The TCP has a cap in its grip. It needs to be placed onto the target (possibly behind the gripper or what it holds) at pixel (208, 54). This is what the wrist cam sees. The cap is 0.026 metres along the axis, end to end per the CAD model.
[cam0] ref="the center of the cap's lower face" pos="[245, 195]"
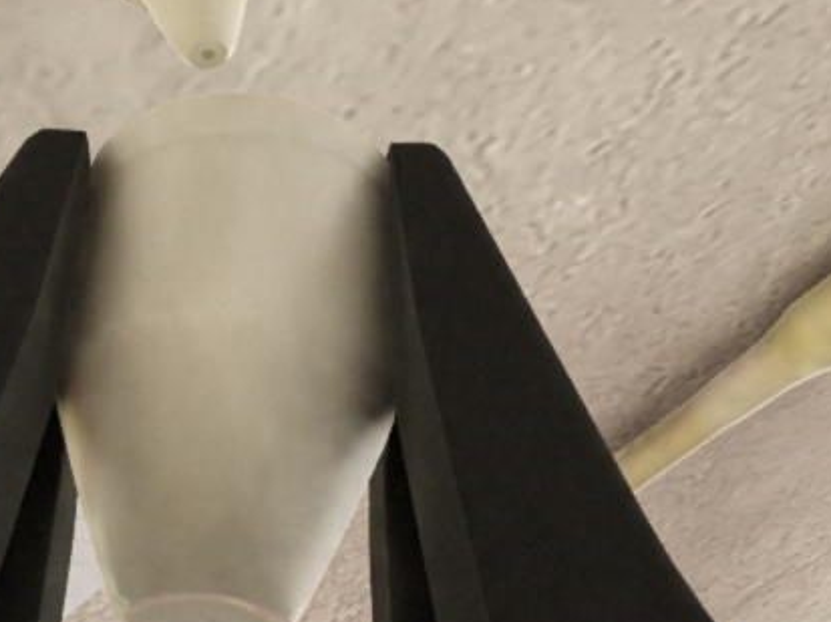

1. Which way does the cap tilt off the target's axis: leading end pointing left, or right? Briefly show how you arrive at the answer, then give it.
Leading end at [245, 195]
20 mm back along its center line: [216, 505]
If it were straight, that would be at [315, 496]
The difference has a component of 98.3 px left
At about 19.62 px/mm, that's 98.3 / 19.62 = 5.0 mm
Its tail end leans asin(5.0 / 20) = 14° that way, so its leading end points right
Answer: Right
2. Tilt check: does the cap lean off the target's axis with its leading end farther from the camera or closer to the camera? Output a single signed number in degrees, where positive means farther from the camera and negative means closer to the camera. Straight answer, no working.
2
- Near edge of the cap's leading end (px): [222, 89]
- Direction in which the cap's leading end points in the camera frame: [0.03, -0.67, 0.74]
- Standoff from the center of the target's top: 12.5 mm
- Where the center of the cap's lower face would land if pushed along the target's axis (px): [213, 55]
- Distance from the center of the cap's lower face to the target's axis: 0.3 mm
